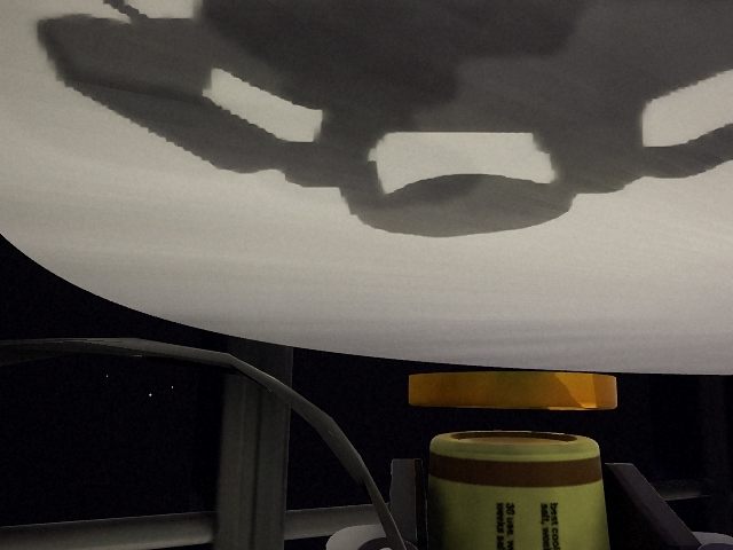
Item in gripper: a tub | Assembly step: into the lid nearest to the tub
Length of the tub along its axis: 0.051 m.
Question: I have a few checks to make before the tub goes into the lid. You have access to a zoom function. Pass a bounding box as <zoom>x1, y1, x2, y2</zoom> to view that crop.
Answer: <zoom>300, 180, 670, 550</zoom>
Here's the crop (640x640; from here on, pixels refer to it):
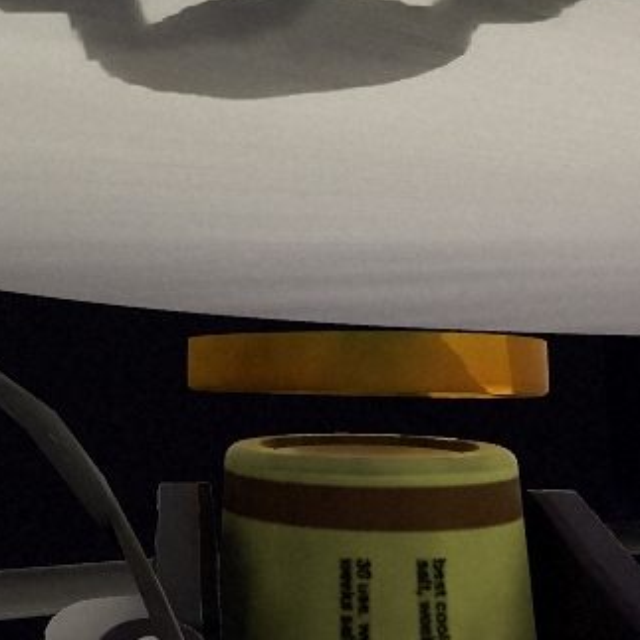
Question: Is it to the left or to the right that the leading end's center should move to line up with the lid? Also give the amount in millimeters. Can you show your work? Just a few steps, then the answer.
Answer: Leading end at x=367, y=444, lid at x=363, y=392
Gap along the axis ≈ 6.9 mm
Pushed straight in, it lands at x=366, y=391
Its miss has a component of 3.1 px to the right
Scale that way ≈ 7.36 px/mm
Offset = 3.1 / 7.36 = 0.4 mm
Answer: 0.4 mm left
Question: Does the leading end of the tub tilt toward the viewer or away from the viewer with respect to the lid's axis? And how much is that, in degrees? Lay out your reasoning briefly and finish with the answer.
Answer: Leading end at x=367, y=444
20 mm back along its center line: x=372, y=601
If it were straight, that would be at x=369, y=603
The difference has a component of 1.6 px away from the viewer
At about 1.19 px/mm, that's 1.6 / 1.19 = 1.3 mm
Its back end leans asin(1.3 / 20) = 4° that way, so its leading end points toward the viewer
Answer: 4° toward
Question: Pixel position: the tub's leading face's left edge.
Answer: x=225, y=442
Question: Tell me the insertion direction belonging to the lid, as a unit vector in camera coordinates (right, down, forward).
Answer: [0.03, -0.98, 0.20]
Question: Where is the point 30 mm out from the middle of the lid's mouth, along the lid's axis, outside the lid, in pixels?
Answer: x=366, y=612
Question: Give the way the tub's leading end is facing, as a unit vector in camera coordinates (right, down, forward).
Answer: [0.00, -0.99, 0.14]
